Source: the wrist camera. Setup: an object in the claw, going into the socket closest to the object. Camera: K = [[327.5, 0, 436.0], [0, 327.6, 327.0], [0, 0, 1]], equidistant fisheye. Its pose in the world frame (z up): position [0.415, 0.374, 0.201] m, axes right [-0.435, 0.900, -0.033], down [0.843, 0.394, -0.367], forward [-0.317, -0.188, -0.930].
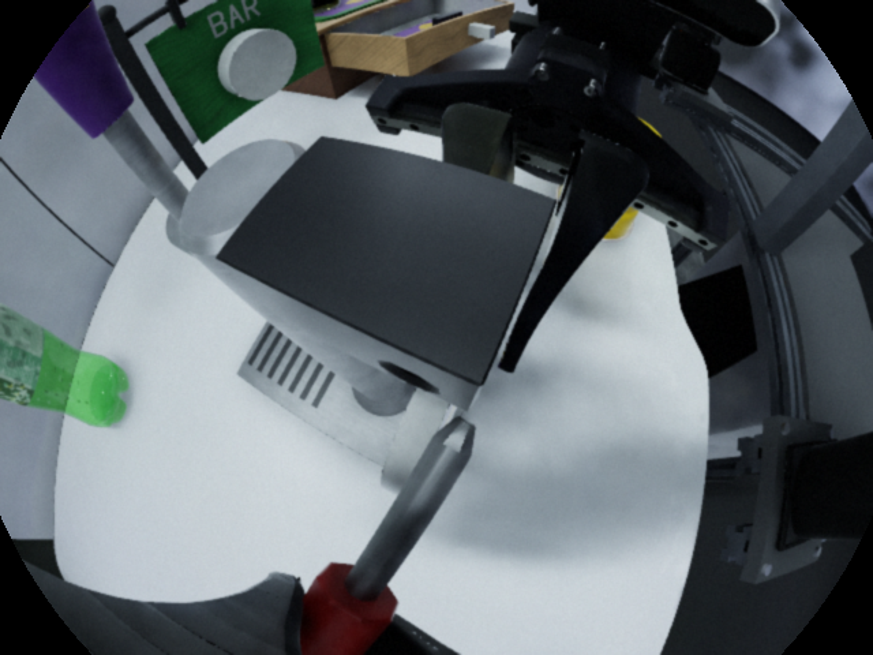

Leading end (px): [466, 420]
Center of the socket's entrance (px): [410, 375]
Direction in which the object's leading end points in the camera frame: [0.48, -0.87, 0.11]
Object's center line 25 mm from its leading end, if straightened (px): [388, 572]
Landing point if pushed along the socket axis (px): [471, 409]
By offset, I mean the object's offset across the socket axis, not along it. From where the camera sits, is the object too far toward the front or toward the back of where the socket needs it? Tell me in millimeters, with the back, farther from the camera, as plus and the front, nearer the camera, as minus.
+4 mm
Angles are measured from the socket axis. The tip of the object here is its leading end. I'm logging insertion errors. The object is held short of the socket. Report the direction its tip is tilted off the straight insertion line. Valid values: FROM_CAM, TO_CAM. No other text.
TO_CAM
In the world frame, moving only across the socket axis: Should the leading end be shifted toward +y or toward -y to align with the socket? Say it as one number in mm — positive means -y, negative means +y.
9
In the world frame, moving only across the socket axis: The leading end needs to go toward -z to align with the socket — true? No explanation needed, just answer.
No
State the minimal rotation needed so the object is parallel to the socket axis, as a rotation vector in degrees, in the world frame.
[0, -11, 4]
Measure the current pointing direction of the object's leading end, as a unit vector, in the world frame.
[-0.98, 0.07, 0.20]
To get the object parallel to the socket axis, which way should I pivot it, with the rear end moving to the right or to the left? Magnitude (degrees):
3° right
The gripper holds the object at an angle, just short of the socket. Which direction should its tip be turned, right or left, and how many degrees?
Left, 3 degrees
